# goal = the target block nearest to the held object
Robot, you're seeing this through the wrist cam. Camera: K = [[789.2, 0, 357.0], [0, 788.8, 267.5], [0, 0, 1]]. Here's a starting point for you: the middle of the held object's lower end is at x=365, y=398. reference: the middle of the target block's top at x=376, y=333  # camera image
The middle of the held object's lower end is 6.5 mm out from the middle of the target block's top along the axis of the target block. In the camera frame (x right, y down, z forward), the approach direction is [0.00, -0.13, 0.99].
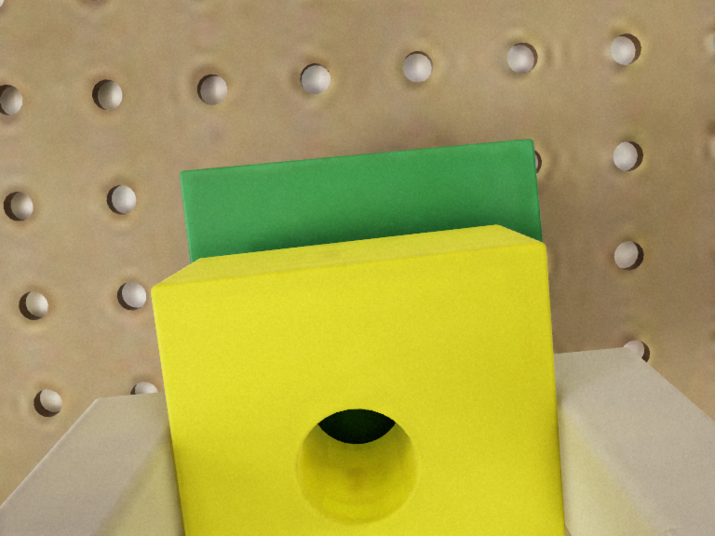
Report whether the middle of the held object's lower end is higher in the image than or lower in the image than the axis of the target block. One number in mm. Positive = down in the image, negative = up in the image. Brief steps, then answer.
Leading end at x=365, y=398, target block at x=376, y=333
Gap along the axis ≈ 6.5 mm
Pushed straight on, it lands at x=365, y=387
Its miss has a component of 53.5 px down in the image
Scale that way ≈ 5.69 px/mm
Offset = 53.5 / 5.69 = 9.4 mm
So: 9.4
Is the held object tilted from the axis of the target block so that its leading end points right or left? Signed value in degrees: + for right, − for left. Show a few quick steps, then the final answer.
Leading end at x=365, y=398
30 mm back along its center line: x=369, y=467
If it were straight, that would be at x=367, y=467
The difference has a component of 2.6 px right
At about 7.91 px/mm, that's 2.6 / 7.91 = 0.3 mm
Its rear end leans asin(0.3 / 30) = 1° that way, so its leading end points left
So: -1
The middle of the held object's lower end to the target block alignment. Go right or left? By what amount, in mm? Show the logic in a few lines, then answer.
Leading end at x=365, y=398, target block at x=376, y=333
Gap along the axis ≈ 6.5 mm
Pushed straight on, it lands at x=365, y=387
Its miss has a component of 10.5 px left
Scale that way ≈ 5.83 px/mm
Offset = 10.5 / 5.83 = 1.8 mm
So: 1.8 mm right
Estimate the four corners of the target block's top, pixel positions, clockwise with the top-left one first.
x=175, y=169, x=542, y=133, x=565, y=489, x=220, y=521
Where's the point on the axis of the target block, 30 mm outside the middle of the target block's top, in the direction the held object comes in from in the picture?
x=380, y=381
